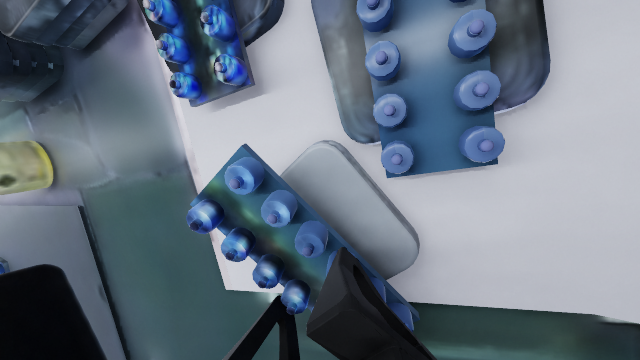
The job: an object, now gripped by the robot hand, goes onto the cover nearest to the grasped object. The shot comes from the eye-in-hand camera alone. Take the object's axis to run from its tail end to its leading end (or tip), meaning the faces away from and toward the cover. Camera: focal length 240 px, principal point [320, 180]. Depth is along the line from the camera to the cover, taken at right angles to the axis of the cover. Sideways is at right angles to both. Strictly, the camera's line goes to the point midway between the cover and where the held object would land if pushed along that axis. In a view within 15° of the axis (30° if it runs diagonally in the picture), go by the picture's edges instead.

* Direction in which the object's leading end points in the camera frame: [0.18, -0.39, 0.90]
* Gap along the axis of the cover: 2.45 cm

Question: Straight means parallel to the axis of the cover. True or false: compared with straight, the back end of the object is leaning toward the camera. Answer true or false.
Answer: false

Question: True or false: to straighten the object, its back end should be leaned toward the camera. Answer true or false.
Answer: true
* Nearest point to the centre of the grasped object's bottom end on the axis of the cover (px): [308, 250]
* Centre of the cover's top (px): [319, 235]

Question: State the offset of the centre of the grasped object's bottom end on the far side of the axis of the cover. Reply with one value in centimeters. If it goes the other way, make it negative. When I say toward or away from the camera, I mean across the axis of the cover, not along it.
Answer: 0.42

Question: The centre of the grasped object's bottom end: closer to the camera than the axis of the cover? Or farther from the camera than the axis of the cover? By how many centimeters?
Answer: 0.42 cm farther

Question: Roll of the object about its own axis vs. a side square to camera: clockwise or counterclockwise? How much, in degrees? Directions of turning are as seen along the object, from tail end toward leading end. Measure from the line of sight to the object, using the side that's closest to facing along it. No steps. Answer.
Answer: 30 deg clockwise
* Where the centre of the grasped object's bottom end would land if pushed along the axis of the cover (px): [319, 241]

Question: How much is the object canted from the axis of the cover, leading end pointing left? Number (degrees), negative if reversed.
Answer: 12

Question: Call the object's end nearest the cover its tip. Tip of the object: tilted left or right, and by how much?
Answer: Left by 12°
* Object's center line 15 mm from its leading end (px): [302, 272]

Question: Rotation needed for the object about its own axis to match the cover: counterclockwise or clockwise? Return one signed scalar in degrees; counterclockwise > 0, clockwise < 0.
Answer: 1
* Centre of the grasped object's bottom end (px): [307, 256]
